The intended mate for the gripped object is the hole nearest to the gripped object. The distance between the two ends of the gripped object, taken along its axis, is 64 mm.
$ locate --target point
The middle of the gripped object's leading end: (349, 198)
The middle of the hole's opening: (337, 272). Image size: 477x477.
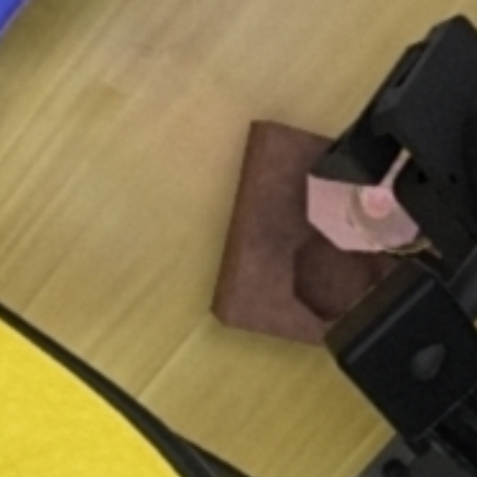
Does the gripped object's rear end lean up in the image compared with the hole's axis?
Yes
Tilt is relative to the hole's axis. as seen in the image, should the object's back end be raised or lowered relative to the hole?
it should be lowered.
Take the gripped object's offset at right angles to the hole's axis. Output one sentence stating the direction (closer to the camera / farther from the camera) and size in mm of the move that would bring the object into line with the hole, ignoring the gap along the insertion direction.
Move it 14.2 mm farther from the camera.
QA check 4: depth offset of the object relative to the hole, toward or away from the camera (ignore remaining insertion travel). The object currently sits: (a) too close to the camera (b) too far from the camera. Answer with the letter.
a
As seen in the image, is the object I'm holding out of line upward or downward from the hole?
upward
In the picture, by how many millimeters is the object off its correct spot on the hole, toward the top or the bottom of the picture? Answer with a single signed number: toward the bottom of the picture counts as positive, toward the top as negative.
-36.9 mm
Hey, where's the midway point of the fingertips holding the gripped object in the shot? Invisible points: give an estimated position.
(352, 203)
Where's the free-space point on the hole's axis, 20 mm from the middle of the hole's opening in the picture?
(353, 281)
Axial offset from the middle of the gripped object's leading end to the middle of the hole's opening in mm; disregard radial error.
Can't tell exactly at this size: roughly 0 to 37 mm. A closer look would help.
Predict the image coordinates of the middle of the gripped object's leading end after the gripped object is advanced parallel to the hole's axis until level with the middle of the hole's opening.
(336, 194)
